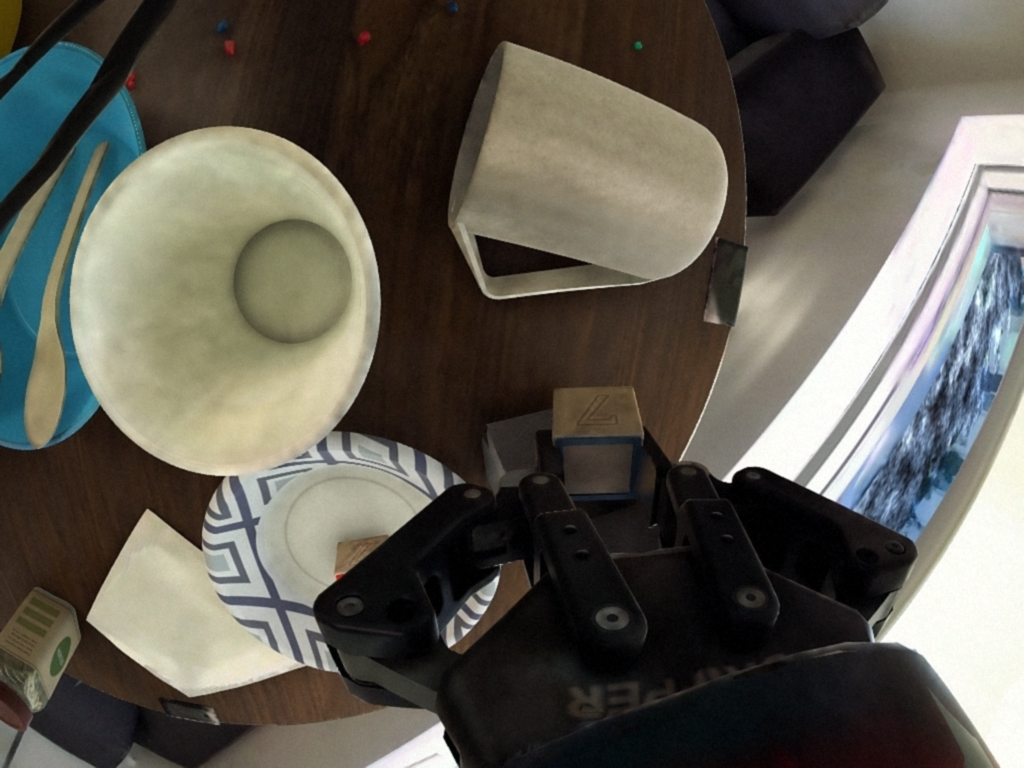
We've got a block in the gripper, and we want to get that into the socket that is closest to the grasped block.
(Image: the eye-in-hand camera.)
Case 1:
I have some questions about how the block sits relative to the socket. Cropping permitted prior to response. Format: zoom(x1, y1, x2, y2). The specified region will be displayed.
zoom(480, 370, 700, 590)
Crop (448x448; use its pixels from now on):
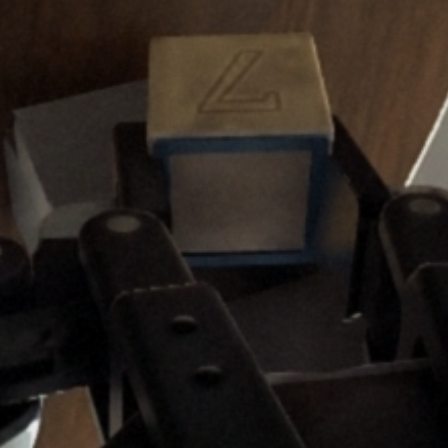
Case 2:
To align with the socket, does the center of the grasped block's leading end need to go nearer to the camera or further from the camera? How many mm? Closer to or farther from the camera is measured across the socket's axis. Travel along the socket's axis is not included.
0 mm
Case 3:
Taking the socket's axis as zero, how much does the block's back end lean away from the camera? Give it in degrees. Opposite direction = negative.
1
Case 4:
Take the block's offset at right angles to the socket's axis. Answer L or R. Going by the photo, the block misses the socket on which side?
R
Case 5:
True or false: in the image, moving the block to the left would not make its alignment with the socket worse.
True
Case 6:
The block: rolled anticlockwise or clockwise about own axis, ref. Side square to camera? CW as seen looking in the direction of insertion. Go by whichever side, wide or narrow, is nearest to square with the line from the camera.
anticlockwise
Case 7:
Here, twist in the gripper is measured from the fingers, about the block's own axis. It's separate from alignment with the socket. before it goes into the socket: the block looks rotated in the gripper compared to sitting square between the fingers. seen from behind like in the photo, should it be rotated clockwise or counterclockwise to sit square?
counterclockwise
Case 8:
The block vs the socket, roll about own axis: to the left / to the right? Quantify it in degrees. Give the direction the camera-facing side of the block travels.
left, 21 degrees
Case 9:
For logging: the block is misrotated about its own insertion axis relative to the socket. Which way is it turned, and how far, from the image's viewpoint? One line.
clockwise 21 degrees
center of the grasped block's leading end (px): (233, 211)
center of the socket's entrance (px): (215, 236)
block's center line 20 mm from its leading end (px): (236, 127)
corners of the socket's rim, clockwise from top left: (109, 204), (256, 163), (329, 268), (166, 321)
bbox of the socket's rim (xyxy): [109, 163, 329, 321]
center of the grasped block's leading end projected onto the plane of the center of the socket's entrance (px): (232, 237)
